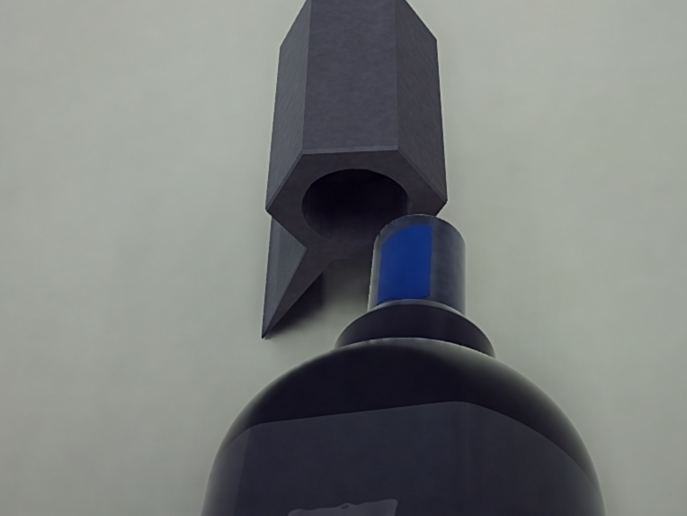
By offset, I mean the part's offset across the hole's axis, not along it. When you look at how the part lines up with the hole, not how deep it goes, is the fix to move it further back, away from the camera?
Yes

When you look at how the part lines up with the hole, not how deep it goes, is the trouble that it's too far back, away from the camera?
No

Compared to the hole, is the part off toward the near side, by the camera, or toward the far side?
Toward the near side, 11.4 mm.

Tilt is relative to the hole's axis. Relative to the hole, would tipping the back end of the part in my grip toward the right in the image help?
Yes

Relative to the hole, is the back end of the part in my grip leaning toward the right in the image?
No

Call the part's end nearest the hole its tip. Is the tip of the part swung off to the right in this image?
Yes.

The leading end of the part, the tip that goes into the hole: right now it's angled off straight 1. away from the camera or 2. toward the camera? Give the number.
1

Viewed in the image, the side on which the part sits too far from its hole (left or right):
Right

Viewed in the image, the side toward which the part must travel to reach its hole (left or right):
Left

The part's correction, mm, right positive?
-7.6 mm
